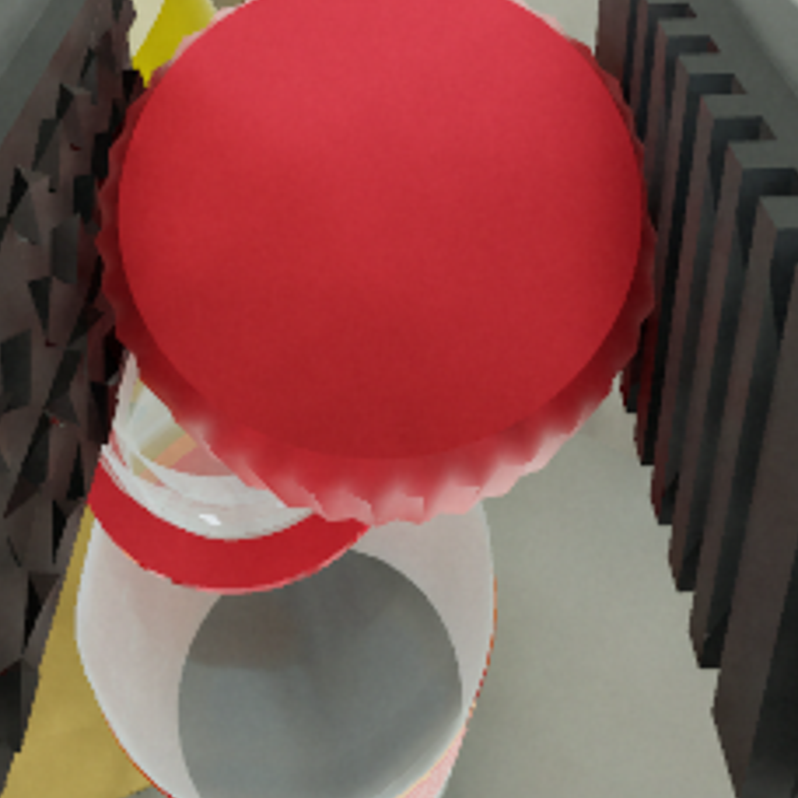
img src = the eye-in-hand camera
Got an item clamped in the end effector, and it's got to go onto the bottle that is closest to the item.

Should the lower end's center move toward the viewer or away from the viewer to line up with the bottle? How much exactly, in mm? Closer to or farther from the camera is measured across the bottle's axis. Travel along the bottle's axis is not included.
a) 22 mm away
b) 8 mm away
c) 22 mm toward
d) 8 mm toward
b

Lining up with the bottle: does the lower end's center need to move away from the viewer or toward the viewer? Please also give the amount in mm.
8 mm away

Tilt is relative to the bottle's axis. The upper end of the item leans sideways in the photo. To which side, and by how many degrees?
Left, 3°

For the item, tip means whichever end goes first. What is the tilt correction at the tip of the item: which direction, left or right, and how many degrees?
Left, 3°

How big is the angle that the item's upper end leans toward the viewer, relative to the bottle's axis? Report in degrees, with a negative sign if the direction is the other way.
11

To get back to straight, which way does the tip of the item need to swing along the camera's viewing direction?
Toward the camera
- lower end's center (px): (383, 280)
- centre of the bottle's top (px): (225, 346)
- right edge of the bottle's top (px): (372, 320)
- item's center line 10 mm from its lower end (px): (381, 228)
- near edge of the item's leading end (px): (431, 524)
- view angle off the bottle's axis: 26°
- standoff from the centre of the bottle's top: 23 mm
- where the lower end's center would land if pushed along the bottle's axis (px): (384, 413)
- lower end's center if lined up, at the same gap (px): (186, 202)
